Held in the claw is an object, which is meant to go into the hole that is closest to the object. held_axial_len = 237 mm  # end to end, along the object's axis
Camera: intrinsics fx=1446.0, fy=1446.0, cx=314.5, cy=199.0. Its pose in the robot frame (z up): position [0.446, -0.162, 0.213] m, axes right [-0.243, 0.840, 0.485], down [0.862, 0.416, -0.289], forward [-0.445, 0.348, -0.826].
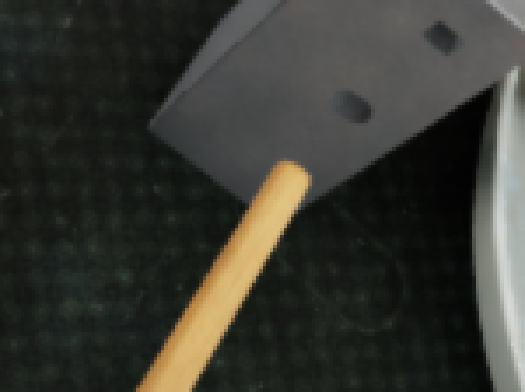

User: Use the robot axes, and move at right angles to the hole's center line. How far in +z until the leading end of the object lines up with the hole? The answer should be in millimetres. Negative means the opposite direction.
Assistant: 7.4

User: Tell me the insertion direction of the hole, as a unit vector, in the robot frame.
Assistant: [-0.97, 0.24, 0.00]

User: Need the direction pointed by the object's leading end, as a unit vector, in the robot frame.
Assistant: [-0.97, 0.23, -0.01]

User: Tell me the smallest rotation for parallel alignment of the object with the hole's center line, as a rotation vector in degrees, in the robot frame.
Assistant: [0, 0, 0]

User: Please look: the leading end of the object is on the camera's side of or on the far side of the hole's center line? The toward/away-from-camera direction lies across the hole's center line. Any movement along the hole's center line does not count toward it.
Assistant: far side

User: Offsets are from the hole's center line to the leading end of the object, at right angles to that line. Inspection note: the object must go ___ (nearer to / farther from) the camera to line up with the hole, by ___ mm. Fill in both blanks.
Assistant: Nearer to, 7.1 mm

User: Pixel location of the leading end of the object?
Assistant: (294, 170)

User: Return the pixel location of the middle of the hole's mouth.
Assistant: (350, 106)

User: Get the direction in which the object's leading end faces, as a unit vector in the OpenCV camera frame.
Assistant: [0.43, -0.74, 0.52]

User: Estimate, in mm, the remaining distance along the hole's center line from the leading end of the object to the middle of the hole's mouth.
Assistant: 9.1 mm

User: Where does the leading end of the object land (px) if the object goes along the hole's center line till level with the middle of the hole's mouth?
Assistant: (323, 123)

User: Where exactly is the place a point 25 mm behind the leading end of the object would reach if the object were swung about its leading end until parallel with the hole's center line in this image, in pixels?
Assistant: (208, 311)
